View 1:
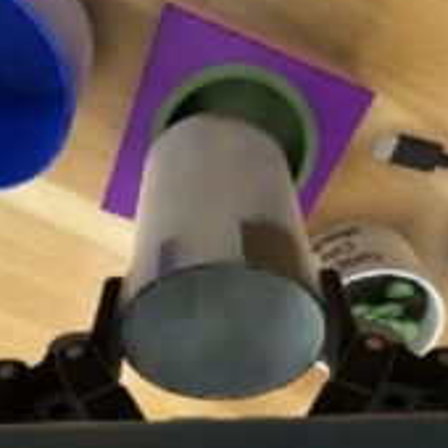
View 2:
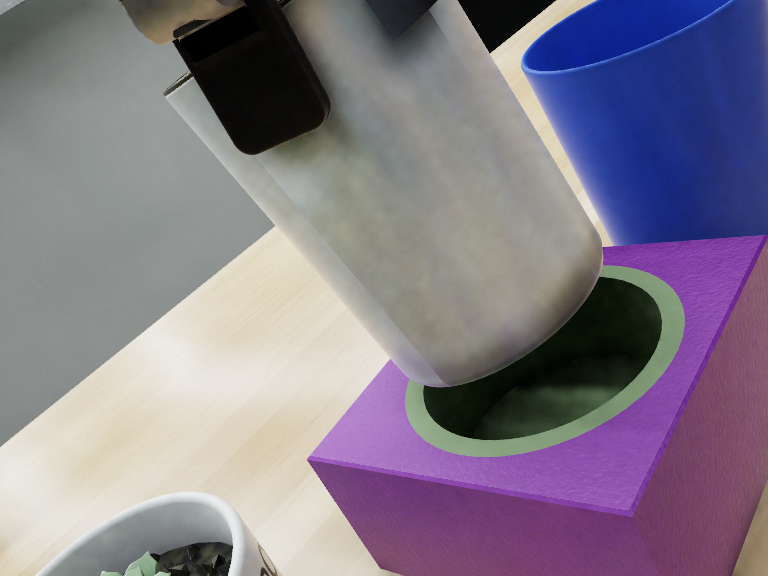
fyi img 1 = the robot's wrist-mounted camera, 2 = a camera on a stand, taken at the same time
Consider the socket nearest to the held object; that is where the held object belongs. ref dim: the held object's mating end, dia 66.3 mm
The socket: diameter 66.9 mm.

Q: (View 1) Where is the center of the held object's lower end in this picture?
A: (215, 175)
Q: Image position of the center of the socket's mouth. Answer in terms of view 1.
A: (233, 152)
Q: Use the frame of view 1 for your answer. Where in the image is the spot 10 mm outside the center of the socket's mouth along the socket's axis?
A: (234, 160)
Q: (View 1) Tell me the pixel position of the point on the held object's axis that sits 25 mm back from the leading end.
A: (217, 208)
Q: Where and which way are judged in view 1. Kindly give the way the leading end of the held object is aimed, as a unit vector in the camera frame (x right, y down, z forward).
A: [-0.01, -0.72, 0.70]
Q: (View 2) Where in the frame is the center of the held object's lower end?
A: (502, 308)
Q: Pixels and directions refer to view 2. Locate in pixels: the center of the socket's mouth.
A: (536, 350)
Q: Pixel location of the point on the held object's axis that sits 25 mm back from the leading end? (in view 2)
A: (451, 239)
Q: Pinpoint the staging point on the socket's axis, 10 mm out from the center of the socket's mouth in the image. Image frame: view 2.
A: (522, 321)
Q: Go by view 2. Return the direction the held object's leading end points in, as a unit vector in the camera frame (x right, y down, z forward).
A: [0.58, 0.74, 0.34]
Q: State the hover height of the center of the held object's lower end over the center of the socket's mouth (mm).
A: 10.6
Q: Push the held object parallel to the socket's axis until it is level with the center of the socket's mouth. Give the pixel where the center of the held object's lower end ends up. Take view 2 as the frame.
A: (516, 337)
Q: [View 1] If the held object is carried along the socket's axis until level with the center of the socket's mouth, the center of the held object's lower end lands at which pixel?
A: (215, 166)
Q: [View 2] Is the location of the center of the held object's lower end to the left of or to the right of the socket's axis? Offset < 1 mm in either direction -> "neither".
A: left
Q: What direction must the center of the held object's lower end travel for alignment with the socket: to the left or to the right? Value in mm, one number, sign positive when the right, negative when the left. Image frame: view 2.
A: 3.3
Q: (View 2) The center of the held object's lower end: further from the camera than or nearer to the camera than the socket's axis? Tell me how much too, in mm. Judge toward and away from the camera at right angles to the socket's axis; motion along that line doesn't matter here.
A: 10.3 mm further
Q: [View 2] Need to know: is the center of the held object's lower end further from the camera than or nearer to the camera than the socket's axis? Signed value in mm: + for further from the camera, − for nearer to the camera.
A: 10.3
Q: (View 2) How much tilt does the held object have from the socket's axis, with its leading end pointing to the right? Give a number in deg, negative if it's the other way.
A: 9
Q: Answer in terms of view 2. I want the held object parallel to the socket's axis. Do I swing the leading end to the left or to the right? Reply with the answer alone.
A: left
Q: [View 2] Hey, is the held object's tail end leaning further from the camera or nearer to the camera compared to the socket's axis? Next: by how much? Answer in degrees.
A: 3 deg further
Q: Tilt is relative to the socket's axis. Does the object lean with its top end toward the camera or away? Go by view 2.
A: away
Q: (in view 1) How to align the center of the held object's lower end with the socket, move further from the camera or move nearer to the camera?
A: nearer
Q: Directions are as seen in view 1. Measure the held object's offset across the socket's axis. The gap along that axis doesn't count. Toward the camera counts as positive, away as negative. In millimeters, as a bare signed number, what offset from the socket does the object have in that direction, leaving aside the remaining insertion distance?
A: -5.8
